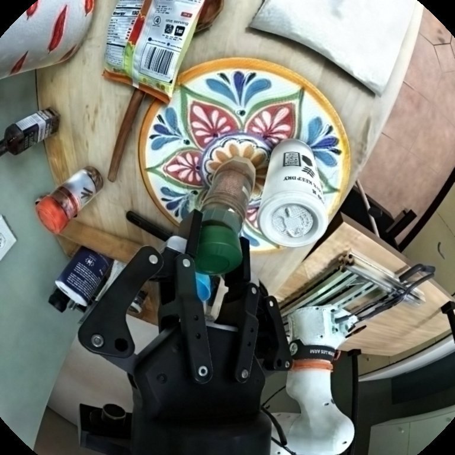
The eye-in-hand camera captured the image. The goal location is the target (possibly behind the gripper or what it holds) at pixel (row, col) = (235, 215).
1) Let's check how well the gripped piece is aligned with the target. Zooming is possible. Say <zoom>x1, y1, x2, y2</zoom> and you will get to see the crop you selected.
<zoom>170, 170, 270, 270</zoom>
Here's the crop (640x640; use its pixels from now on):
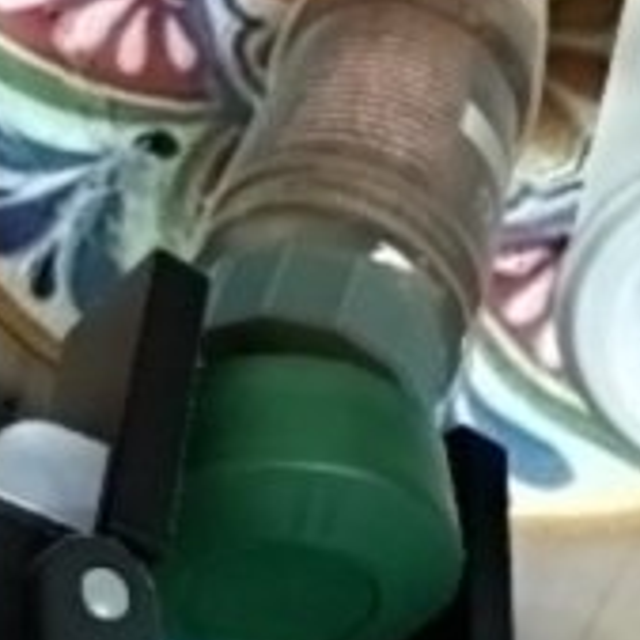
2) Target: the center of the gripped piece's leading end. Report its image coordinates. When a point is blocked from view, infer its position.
[275, 473]
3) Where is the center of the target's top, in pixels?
[290, 417]
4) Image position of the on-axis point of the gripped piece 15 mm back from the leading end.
[277, 579]
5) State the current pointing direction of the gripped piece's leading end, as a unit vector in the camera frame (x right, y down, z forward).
[-0.06, -0.72, 0.69]
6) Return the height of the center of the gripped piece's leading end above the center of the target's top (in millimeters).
9.1 mm
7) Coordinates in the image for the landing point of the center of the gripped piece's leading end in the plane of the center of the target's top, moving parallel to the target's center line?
[293, 419]
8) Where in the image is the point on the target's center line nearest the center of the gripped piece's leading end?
[271, 471]
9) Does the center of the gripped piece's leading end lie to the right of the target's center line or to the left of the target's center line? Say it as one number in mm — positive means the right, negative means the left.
0.4
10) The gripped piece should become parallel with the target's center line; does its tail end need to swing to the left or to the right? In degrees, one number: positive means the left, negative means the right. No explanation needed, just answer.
15
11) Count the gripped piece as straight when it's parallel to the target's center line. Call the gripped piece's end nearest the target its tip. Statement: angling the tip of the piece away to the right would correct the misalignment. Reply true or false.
true
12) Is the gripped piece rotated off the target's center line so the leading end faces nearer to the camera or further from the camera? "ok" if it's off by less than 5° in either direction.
ok
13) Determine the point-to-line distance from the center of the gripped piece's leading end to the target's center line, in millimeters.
0.4 mm
